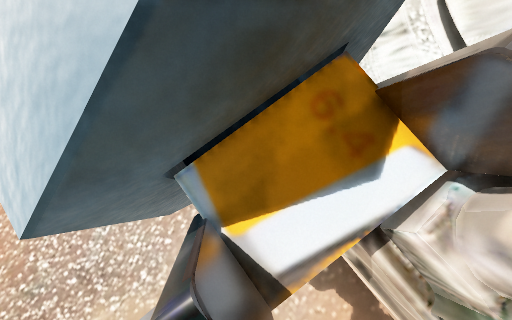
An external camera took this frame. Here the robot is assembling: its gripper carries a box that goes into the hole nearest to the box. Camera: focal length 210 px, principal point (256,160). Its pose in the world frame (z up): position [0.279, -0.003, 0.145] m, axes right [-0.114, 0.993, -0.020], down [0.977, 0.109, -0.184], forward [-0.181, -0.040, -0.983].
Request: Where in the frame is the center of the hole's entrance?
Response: (260,127)

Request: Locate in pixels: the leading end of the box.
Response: (262,127)

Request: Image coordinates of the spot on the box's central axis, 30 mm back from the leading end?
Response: (328,213)

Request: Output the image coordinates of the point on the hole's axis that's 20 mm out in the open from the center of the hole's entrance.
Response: (302,180)

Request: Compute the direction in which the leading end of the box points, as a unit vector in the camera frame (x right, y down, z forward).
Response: [-0.60, -0.79, 0.11]

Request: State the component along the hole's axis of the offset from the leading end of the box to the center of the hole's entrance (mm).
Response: 1.0 mm

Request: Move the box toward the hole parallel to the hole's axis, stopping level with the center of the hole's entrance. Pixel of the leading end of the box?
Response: (259,124)

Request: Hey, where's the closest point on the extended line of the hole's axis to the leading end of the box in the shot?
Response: (262,130)

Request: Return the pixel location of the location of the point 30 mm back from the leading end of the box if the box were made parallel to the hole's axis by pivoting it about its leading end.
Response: (331,213)

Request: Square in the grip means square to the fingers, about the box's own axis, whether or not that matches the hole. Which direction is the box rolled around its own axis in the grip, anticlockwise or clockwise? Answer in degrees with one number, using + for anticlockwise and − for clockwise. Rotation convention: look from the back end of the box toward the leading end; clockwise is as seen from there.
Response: 1.5

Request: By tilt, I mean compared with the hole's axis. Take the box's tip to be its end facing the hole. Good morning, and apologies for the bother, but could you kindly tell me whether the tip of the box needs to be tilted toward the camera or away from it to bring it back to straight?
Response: Away

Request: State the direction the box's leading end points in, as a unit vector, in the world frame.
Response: [-0.73, -0.69, 0.04]

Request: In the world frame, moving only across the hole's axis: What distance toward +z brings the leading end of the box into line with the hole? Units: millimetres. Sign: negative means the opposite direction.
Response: -2.7

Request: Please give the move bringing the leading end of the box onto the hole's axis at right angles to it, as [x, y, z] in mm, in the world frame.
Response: [0.0, 0.0, -2.7]
